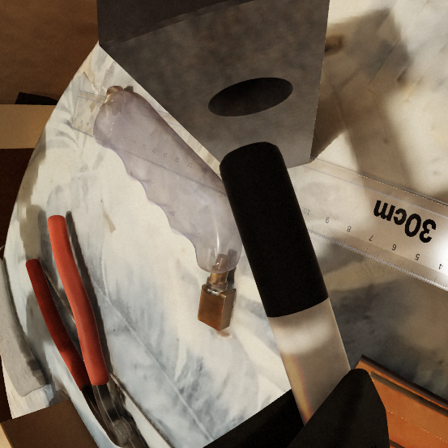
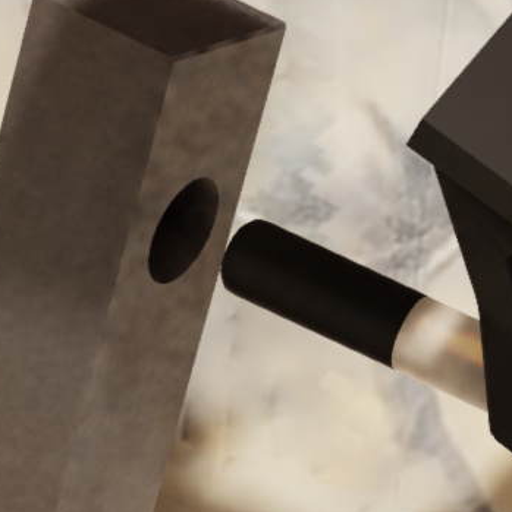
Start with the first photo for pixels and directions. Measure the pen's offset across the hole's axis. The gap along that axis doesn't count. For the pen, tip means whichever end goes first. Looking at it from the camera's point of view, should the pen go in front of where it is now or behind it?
behind
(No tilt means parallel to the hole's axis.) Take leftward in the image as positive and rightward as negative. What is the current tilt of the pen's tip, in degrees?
5°
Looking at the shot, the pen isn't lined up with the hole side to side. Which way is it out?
Left
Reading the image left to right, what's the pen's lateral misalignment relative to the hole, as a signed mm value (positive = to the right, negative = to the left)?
-3.4 mm
